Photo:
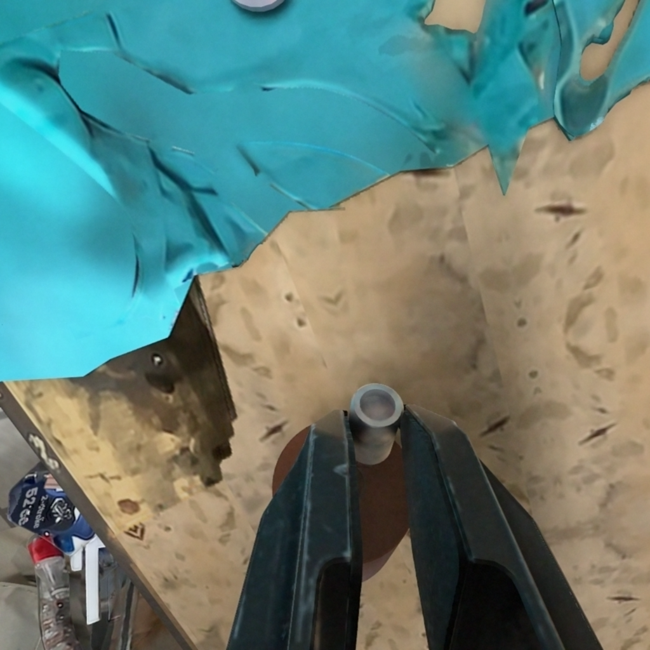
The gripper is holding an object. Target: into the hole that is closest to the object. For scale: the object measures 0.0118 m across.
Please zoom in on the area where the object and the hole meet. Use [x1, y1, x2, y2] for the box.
[250, 360, 460, 570]
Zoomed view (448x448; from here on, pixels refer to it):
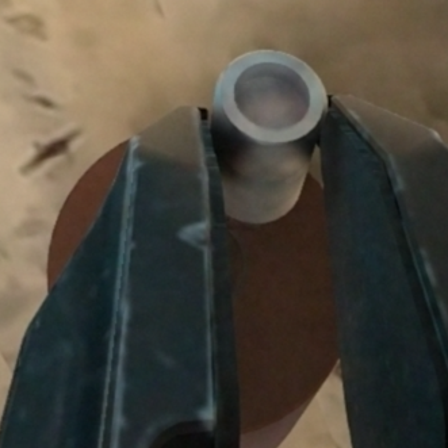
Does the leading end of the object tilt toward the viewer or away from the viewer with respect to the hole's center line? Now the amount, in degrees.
Toward, 1°
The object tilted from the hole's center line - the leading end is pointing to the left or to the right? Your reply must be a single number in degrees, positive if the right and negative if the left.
0
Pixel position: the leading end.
(239, 228)
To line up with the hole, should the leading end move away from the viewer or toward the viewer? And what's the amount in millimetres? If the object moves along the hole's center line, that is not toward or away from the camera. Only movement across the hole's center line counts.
Away, 4 mm
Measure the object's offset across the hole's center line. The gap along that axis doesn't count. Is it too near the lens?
Yes
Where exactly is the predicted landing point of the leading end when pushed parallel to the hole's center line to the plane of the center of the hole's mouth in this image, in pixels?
(222, 293)
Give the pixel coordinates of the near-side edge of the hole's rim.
(192, 304)
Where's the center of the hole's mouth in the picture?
(201, 261)
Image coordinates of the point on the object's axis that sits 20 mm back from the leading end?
(256, 160)
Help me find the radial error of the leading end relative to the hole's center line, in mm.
6 mm
